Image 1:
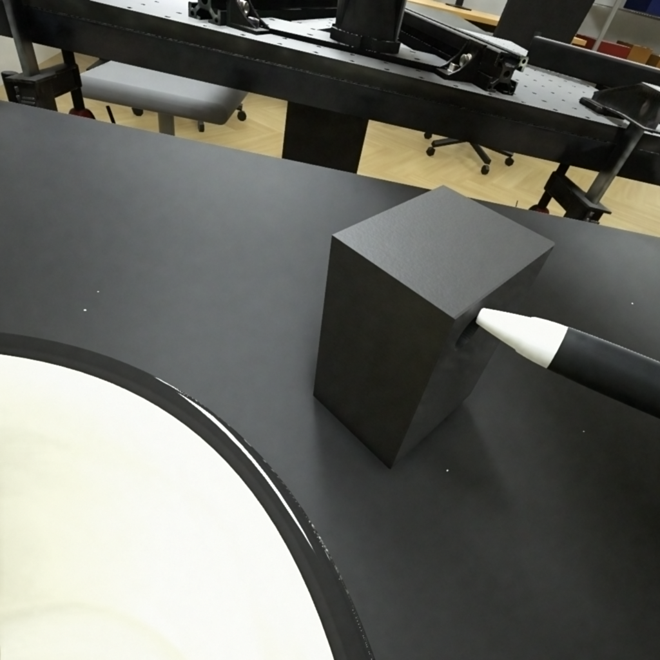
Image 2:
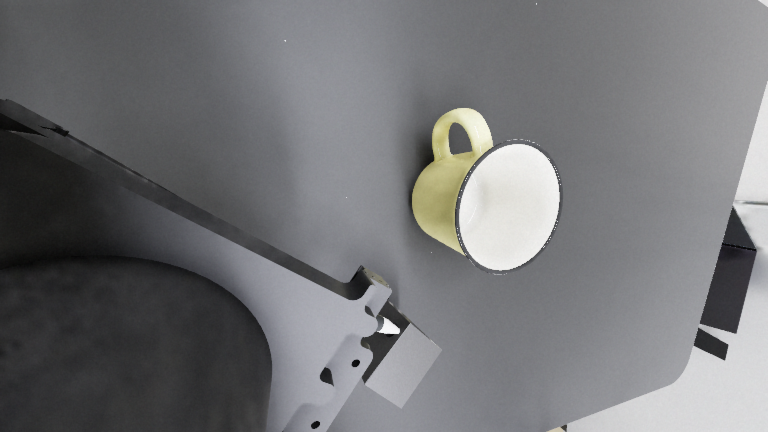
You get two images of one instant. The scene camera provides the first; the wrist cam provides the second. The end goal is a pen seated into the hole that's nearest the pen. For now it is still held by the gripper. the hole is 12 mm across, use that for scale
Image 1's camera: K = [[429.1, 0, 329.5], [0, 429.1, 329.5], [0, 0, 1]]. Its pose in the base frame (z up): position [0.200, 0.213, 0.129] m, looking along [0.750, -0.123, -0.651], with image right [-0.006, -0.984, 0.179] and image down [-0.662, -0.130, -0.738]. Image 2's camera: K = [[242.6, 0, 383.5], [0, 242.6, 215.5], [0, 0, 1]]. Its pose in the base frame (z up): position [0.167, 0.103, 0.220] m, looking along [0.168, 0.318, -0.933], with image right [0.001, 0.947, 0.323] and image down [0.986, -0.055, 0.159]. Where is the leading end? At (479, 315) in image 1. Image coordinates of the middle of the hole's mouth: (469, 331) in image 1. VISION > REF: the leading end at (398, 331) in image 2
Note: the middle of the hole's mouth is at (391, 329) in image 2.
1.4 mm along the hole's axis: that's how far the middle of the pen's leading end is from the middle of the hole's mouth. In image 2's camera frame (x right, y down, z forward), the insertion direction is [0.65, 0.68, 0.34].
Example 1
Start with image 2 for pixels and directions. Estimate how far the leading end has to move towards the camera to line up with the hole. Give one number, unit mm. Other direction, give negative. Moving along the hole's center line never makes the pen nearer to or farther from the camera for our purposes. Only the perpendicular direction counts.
-9.3
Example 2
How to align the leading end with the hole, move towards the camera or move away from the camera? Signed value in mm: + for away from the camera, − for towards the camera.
+9.3
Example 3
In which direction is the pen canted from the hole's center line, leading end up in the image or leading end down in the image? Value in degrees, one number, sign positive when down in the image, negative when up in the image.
-13
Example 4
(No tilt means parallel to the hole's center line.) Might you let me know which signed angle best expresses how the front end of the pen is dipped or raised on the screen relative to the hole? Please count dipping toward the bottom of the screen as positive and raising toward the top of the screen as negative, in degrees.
-13°
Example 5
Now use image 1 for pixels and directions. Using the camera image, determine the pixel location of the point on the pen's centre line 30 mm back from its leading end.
(612, 371)
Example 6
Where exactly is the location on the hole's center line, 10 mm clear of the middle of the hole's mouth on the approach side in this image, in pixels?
(502, 354)
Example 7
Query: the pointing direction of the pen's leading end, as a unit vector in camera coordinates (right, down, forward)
[-0.83, -0.41, 0.38]
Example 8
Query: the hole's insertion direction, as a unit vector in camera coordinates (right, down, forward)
[-0.68, -0.57, 0.46]
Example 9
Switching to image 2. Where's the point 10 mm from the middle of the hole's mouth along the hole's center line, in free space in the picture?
(382, 322)
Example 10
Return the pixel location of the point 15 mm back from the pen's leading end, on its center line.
(382, 325)
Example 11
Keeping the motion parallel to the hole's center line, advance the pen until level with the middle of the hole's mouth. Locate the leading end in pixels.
(399, 332)
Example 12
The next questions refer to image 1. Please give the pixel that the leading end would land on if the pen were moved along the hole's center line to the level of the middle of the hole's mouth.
(474, 312)
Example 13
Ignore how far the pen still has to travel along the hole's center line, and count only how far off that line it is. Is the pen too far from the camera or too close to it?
Too close to the camera, by 8.2 mm.
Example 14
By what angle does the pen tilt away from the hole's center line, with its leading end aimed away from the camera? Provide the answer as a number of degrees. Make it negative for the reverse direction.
-7
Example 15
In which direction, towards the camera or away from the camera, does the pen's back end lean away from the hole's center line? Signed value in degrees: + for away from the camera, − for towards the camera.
+7
